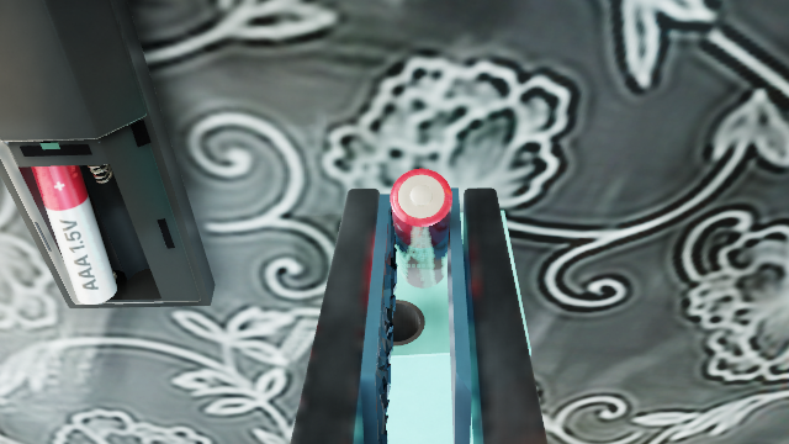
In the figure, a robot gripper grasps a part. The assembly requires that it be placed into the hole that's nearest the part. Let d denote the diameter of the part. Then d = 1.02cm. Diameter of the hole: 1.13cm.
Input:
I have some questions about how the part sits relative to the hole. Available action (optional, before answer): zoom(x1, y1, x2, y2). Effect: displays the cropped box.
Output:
zoom(230, 50, 530, 350)
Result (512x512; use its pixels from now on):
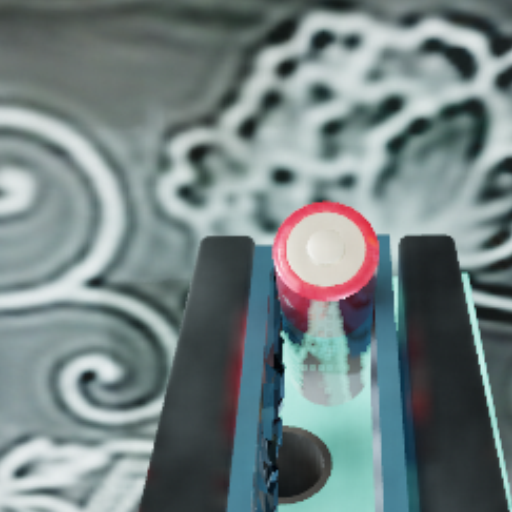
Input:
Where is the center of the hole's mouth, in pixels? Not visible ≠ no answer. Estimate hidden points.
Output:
(282, 464)
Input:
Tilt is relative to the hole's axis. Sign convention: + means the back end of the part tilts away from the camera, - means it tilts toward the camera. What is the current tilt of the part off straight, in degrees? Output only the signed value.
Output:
-27
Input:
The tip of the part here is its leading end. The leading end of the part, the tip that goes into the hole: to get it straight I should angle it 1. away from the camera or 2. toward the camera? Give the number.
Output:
2
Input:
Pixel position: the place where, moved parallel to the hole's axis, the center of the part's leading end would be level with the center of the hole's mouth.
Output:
(331, 466)
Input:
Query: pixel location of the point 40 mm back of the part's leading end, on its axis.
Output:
(326, 260)
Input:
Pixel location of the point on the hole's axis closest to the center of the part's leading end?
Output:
(276, 365)
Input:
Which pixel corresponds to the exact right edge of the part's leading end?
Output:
(370, 366)
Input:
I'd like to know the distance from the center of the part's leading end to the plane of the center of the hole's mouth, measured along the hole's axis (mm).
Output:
20.1 mm
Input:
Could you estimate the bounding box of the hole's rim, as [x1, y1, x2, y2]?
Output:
[241, 432, 323, 497]
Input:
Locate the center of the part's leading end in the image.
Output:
(329, 367)
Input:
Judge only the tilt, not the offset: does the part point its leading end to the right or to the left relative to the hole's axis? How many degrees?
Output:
right, 1°
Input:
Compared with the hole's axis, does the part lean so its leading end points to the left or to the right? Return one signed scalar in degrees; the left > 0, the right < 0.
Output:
-1
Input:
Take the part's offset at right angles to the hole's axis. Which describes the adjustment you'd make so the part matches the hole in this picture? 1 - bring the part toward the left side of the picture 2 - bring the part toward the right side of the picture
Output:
1
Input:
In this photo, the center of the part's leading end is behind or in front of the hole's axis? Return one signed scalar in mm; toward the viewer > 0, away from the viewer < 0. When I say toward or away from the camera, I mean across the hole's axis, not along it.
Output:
0.7
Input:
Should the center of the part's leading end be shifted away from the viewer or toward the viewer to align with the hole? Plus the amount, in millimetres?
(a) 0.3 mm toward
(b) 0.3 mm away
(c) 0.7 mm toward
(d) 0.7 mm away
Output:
d
